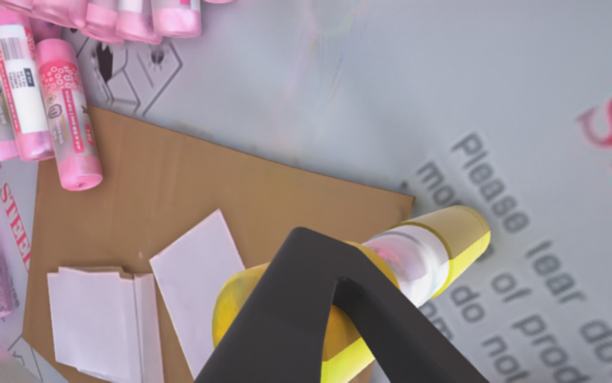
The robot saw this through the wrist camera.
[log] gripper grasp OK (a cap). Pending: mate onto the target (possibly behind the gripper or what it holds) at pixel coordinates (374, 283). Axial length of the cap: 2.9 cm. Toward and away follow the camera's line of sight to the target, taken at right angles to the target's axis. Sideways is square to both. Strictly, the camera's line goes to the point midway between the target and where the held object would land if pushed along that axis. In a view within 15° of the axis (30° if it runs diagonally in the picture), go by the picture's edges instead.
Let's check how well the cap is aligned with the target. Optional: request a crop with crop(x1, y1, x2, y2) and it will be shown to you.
crop(270, 183, 470, 383)
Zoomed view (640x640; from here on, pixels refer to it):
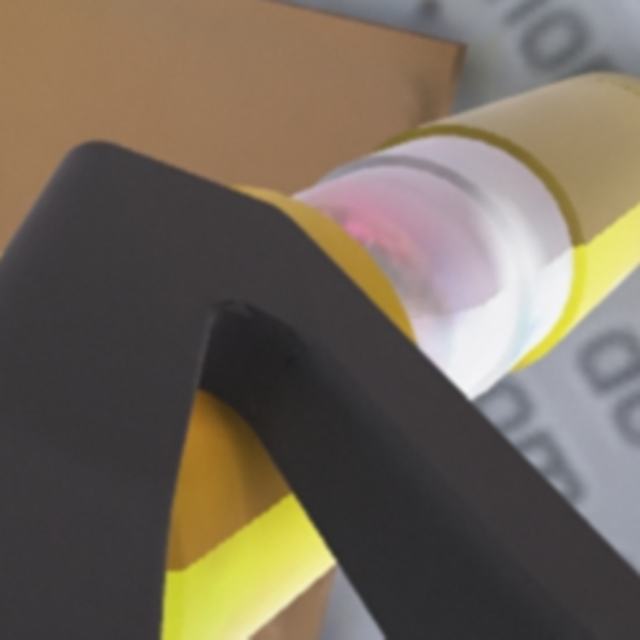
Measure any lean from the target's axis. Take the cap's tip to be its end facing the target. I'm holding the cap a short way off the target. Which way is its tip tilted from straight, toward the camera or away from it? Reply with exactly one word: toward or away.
toward
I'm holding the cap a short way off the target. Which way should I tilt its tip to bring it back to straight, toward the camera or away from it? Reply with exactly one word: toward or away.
away
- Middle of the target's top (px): x=332, y=321
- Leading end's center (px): x=252, y=370
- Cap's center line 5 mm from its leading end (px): x=213, y=391
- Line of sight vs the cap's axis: 35 degrees
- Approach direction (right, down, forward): [0.54, -0.05, 0.84]
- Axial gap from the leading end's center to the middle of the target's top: 14.0 mm
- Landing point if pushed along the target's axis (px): x=333, y=323
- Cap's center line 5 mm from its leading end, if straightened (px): x=217, y=389
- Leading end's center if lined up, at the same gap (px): x=251, y=367
